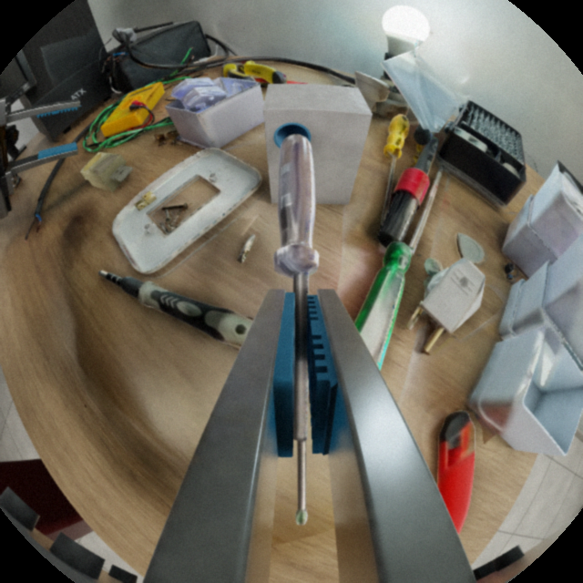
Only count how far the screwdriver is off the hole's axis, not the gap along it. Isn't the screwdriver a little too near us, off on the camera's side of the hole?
Yes
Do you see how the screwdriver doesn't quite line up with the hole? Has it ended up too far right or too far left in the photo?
It's ended up too far right.
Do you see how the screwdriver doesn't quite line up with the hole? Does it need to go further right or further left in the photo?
It needs to go further left.
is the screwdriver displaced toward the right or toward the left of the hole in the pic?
toward the right
